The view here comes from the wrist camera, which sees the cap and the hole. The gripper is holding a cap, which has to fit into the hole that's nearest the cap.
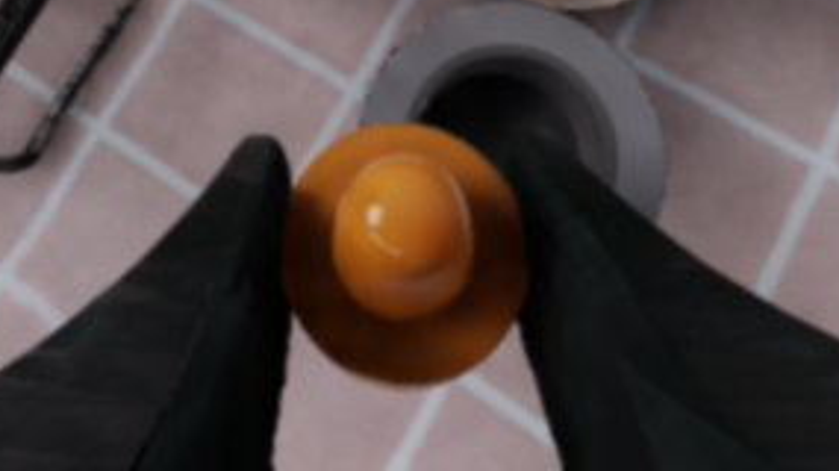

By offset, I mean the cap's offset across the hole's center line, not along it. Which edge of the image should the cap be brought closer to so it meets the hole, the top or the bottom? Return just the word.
top
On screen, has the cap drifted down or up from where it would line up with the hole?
Down
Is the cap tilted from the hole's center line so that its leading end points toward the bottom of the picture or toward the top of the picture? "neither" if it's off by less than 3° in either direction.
Down
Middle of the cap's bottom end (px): (400, 261)
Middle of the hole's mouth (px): (509, 148)
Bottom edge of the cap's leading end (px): (404, 390)
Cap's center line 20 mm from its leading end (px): (401, 244)
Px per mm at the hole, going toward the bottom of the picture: 6.0
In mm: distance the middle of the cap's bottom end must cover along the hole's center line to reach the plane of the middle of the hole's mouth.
Can't tell exactly when looking along the axis: roughly 15 to 31 mm. A side view would settle it.
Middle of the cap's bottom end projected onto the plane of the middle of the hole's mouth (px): (400, 250)
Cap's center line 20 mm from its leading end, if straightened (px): (400, 274)
